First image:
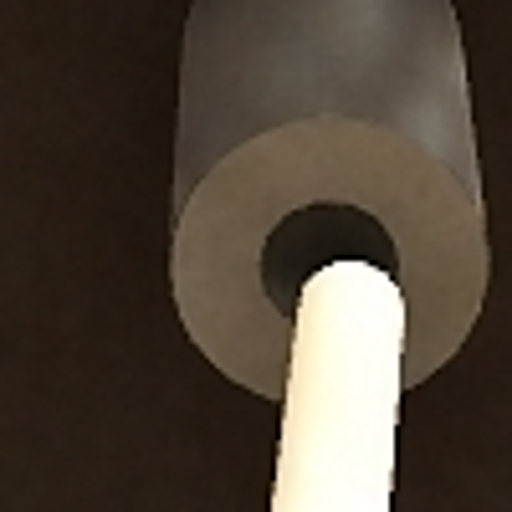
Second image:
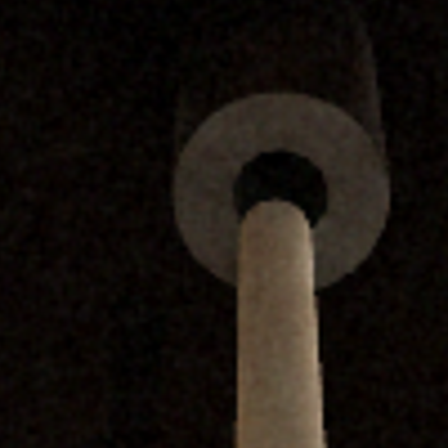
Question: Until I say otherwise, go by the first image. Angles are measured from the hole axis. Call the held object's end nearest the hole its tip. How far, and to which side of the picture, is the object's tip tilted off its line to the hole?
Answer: 4° to the right
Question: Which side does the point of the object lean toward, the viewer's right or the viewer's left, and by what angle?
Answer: The viewer's right, 4°
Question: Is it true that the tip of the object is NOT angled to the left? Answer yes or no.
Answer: yes
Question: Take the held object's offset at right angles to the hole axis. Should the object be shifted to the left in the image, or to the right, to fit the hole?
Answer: It should be shifted to the left.
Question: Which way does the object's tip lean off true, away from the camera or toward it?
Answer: Toward
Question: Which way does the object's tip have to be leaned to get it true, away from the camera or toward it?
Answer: Away
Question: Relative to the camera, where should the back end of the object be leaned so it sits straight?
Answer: Toward the camera
